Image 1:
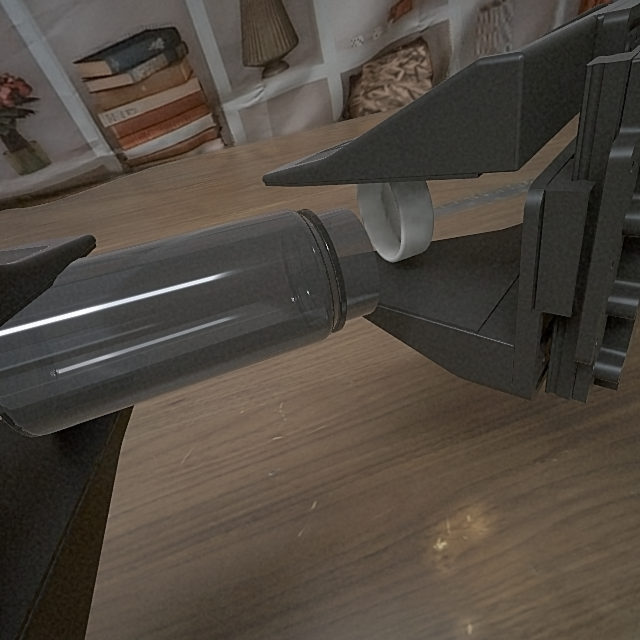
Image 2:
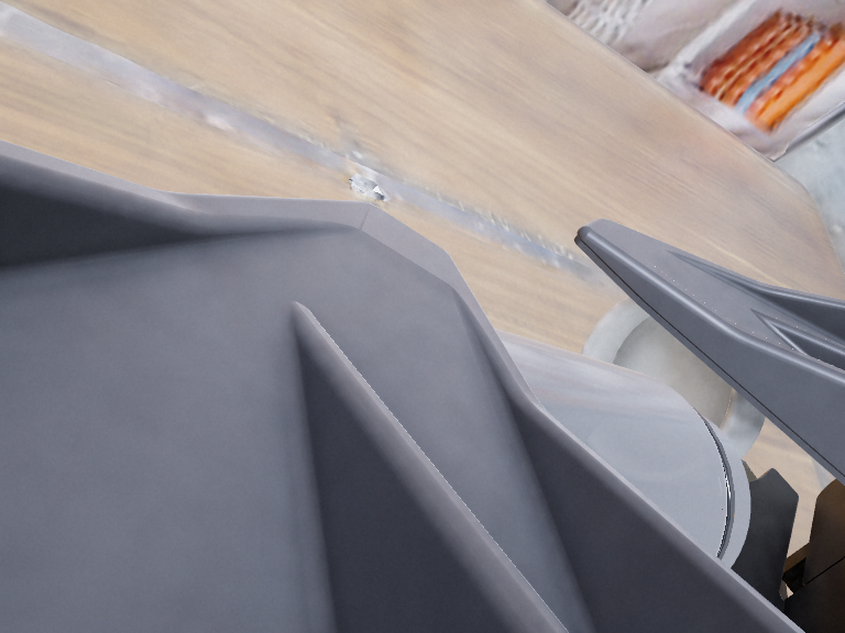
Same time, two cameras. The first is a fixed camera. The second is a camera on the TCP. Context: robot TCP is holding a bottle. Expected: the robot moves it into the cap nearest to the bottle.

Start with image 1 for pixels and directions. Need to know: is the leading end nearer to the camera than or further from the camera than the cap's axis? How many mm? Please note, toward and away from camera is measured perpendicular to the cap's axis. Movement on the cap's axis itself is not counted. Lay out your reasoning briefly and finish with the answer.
Image 1: leading end at [352, 262], cap at [377, 212]
Image 2: leading end at [653, 500], cap at [649, 383]
Let g be the gap along the axis, d the offset away from image 1's camera, and s the offset downward in image 1
s ≈ 11.8 mm
In image 1 it looks 10.2 mm out along the axis: 0.93 g + 0.36 d - 0.02 s = 10.2
In image 2 it looks -4.4 mm out along the axis: 0.57 g + 0.8 d + 0.21 s = -4.4
Solving: g = 20.1 mm, d = -22.9 mm
So: nearer, 22.9 mm
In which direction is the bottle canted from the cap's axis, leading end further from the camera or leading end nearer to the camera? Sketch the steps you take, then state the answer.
If it were straight, the bottle would be seen about 74° from end-on
It's seen about 68° from end-on
Its rear end leans 74 - 68 = 6° nearer to the camera, so its leading end points further from the camera
So: further
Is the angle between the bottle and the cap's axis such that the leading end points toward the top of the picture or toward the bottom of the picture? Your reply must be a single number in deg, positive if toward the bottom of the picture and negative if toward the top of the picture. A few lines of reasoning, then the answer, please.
Leading end at [352, 262]
50 mm back along its center line: [171, 314]
If it were straight, that would be at [176, 323]
The difference has a component of 11.0 px toward the top of the picture
At about 3.98 px/mm, that's 11.0 / 3.98 = 2.8 mm
Its rear end leans asin(2.8 / 50) = 3° that way, so its leading end points toward the bottom of the picture
So: 3
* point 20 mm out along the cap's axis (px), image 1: [322, 230]
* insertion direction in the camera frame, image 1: [0.93, -0.34, 0.16]
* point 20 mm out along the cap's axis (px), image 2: [582, 367]
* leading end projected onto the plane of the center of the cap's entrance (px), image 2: [721, 506]
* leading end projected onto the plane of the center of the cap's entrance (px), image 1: [416, 239]
